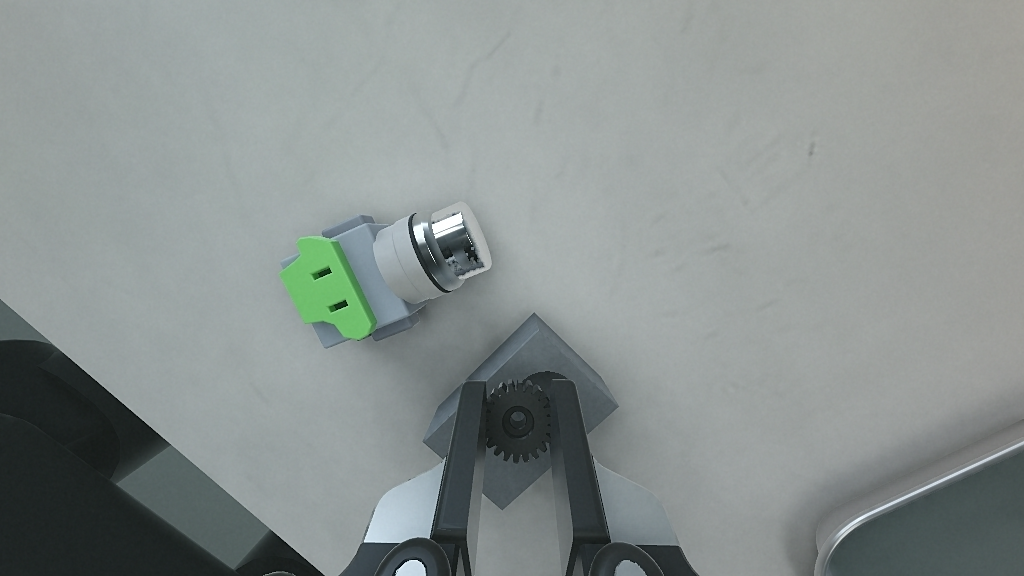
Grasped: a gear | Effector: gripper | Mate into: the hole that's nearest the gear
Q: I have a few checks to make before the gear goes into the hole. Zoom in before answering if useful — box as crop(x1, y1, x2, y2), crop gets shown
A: crop(440, 320, 640, 520)
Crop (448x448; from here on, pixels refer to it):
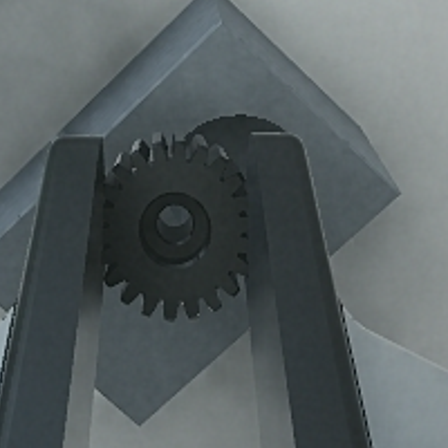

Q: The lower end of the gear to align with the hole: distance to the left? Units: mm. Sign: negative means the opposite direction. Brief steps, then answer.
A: Leading end at [174, 208], hole at [237, 183]
Gap along the axis ≈ 11.9 mm
Pushed straight in, it lands at [173, 167]
Its miss has a component of 61.7 px to the left
Scale that way ≈ 6.25 px/mm
Offset = 61.7 / 6.25 = 9.9 mm
Final answer: -9.9

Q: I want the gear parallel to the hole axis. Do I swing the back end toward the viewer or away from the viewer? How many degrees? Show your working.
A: If it were straight, the gear would be seen about 31° from end-on
It's seen about 12° from end-on
Its back end leans 31 - 12 = 19° toward the viewer, so its leading end points away from the viewer
Final answer: 19° away

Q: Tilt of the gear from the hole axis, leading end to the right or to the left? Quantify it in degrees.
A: 2° left

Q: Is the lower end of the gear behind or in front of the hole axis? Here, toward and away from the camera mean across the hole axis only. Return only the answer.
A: In front

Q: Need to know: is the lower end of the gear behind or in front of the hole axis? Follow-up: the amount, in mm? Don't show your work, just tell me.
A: 3.8 mm in front
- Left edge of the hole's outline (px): [165, 190]
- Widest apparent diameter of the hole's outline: 146 px
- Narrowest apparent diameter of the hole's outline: 134 px
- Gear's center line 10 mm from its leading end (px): [174, 226]
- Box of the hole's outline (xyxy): [164, 115, 310, 249]
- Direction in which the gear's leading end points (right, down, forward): [0.01, 0.17, 0.99]
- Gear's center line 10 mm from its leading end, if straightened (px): [175, 251]
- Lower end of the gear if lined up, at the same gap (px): [245, 226]
